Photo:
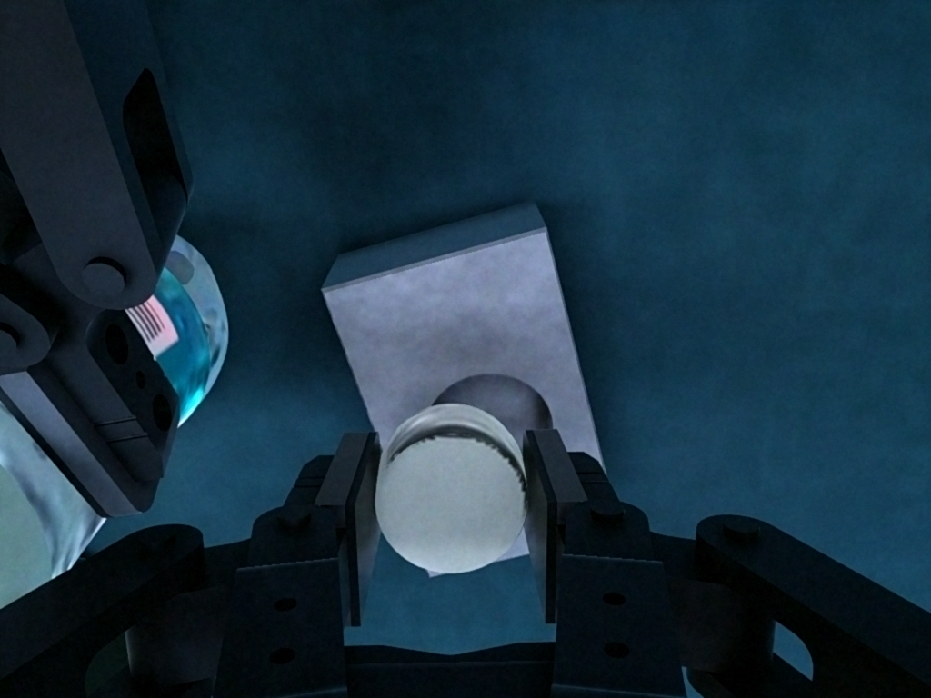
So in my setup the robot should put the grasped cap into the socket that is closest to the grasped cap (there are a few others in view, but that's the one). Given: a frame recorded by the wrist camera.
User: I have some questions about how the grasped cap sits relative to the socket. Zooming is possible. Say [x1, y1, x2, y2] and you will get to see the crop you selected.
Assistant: [280, 200, 650, 570]
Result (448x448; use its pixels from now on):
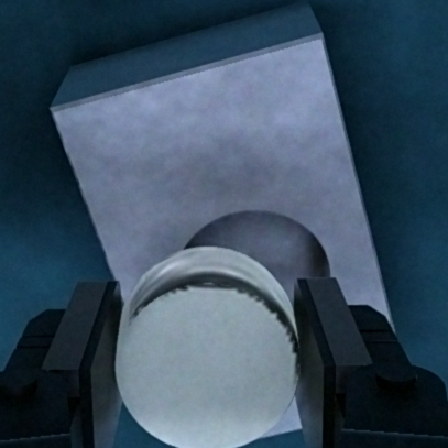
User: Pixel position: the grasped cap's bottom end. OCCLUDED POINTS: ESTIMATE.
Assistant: [207, 325]
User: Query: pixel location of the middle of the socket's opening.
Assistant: [253, 280]
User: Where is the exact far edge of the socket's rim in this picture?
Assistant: [255, 346]
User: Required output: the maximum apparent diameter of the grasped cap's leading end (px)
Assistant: 166 px
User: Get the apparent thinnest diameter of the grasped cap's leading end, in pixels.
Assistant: 155 px
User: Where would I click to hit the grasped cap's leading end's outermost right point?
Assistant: [290, 321]
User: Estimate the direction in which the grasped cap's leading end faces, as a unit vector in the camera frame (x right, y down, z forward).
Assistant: [-0.02, -0.23, 0.97]
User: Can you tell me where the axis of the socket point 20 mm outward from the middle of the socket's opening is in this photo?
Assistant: [257, 331]
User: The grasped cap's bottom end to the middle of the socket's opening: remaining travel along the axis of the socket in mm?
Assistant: 30 mm
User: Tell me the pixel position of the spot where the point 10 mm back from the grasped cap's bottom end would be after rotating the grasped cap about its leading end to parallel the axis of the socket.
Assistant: [207, 356]
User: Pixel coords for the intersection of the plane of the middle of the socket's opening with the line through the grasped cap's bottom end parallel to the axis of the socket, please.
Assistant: [207, 249]
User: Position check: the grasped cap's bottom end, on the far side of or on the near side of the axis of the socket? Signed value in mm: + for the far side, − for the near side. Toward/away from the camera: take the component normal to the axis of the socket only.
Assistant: -8
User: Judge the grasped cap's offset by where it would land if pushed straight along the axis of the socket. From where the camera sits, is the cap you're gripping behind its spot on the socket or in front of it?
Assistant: In front
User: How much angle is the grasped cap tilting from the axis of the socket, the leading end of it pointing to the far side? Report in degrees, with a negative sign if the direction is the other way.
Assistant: 10
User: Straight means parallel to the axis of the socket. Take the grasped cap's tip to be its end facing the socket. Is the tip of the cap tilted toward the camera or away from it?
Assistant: away
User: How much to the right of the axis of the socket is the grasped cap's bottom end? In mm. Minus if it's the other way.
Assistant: -9
